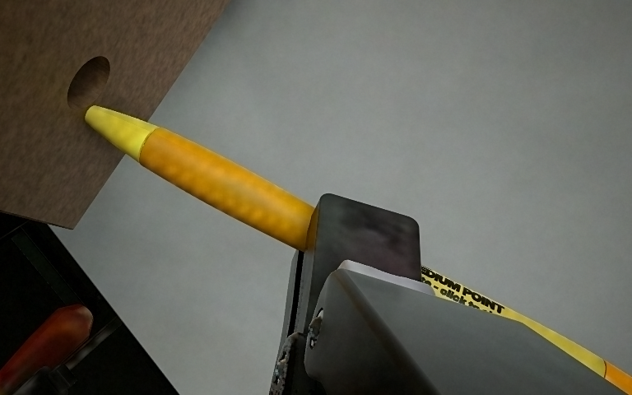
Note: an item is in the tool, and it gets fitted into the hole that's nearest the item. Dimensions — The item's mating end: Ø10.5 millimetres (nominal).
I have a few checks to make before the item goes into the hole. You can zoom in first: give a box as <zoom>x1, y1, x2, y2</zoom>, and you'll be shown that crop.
<zoom>70, 20, 270, 220</zoom>
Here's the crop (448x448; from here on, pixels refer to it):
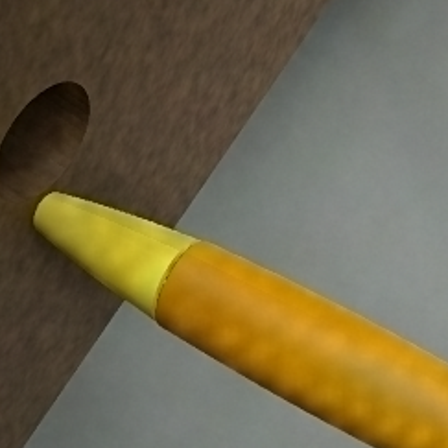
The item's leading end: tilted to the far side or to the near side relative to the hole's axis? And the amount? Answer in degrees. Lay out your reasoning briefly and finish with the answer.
Leading end at [45, 210]
30 mm back along its center line: [310, 351]
If it were straight, that would be at [296, 370]
The difference has a component of 2.3 px to the far side
At about 2.91 px/mm, that's 2.3 / 2.91 = 0.8 mm
Its tail end leans asin(0.8 / 30) = 2° that way, so its leading end points to the near side
Final answer: Near side, 2°
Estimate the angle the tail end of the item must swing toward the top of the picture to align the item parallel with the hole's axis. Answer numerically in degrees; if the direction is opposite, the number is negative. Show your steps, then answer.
Leading end at [45, 210]
30 mm back along its center line: [310, 351]
If it were straight, that would be at [296, 370]
The difference has a component of 23.5 px toward the top of the picture
At about 10.48 px/mm, that's 23.5 / 10.48 = 2.2 mm
Its tail end leans asin(2.2 / 30) = 4° that way, so its leading end points toward the bottom of the picture
Final answer: -4
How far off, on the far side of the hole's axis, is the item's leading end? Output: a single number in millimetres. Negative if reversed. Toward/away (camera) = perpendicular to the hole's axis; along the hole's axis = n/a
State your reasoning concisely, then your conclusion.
Leading end at [45, 210], hole at [43, 143]
Gap along the axis ≈ 0.4 mm
Pushed straight in, it lands at [42, 207]
Its miss has a component of 34.9 px to the far side
Scale that way ≈ 5.18 px/mm
Offset = 34.9 / 5.18 = 6.7 mm
Final answer: +6.7
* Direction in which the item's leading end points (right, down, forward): [-0.88, -0.47, 0.09]
